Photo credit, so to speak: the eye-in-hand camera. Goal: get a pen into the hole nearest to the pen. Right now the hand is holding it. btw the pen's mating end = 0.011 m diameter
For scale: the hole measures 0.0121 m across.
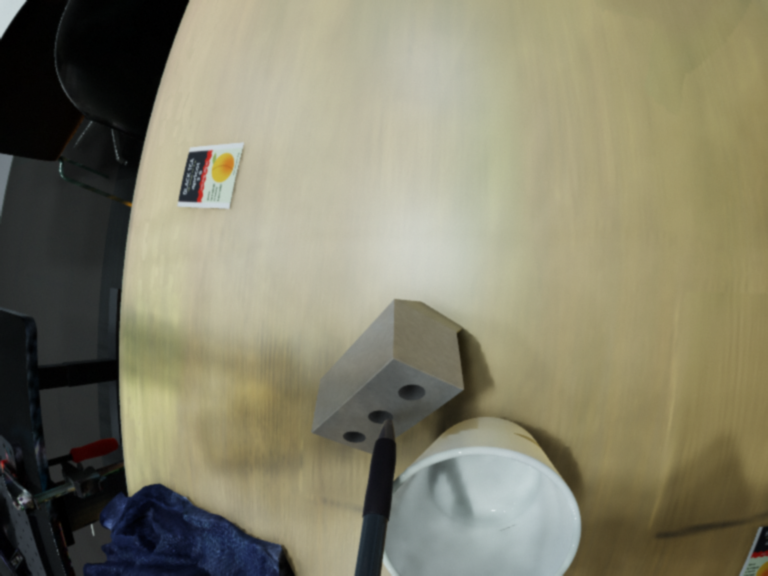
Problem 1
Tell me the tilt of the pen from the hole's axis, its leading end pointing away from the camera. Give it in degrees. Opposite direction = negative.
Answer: 8.1

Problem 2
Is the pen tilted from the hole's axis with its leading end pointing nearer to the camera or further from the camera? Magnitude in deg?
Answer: 8.1° further

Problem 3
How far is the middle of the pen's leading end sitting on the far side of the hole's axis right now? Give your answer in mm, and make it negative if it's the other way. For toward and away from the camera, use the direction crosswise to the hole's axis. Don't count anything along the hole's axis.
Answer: 1.7

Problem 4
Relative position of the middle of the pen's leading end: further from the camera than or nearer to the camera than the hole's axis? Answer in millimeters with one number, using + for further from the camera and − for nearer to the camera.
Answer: 1.7
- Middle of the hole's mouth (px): (380,417)
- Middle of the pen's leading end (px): (388,421)
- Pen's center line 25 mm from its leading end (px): (382,463)
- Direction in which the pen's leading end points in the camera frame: [0.11, -0.51, 0.86]
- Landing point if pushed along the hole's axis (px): (388,419)
